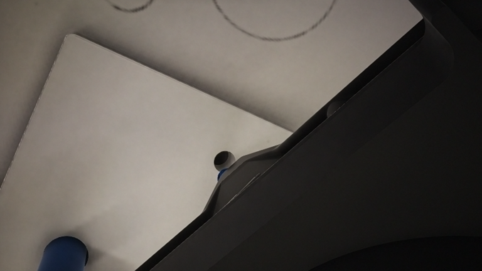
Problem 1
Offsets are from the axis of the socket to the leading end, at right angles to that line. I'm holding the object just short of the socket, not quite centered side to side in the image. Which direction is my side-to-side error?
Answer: Leftward.

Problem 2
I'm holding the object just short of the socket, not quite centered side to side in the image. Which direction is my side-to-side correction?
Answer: Rightward.

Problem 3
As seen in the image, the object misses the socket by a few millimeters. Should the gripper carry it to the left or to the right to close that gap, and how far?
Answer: To the right, 0.7 mm

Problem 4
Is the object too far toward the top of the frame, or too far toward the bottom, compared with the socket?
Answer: Too far toward the bottom
